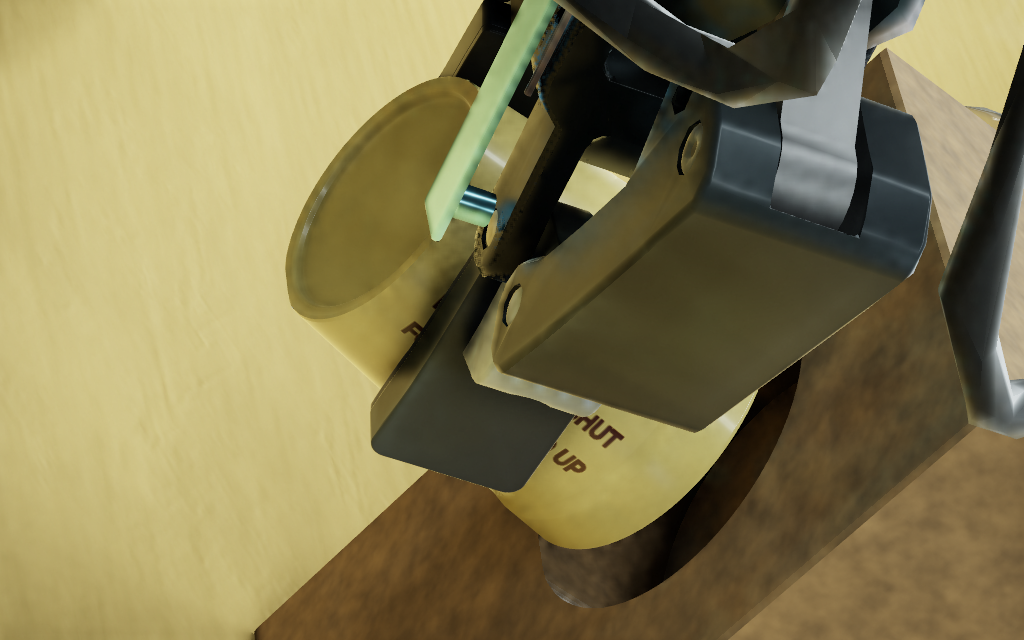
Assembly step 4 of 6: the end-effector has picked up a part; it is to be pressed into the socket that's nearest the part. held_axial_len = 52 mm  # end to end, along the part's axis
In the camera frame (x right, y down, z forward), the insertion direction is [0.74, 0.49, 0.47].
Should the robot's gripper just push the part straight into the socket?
No. Tilt the part's tail end 2 degrees toward the bottom of the picture and 3 degrees to the far side, pivoting on its leading end. Move the part 3 mm toward the bottom of the picture and 4 mm to the far side. Then guide it straight in.
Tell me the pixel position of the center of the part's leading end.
(647, 401)
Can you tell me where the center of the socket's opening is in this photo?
(666, 439)
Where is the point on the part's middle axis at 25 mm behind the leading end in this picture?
(519, 308)
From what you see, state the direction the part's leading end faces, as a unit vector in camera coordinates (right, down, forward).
[0.70, 0.51, 0.51]
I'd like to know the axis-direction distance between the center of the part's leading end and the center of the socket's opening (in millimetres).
8
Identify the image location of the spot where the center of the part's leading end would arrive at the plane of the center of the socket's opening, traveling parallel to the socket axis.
(689, 429)
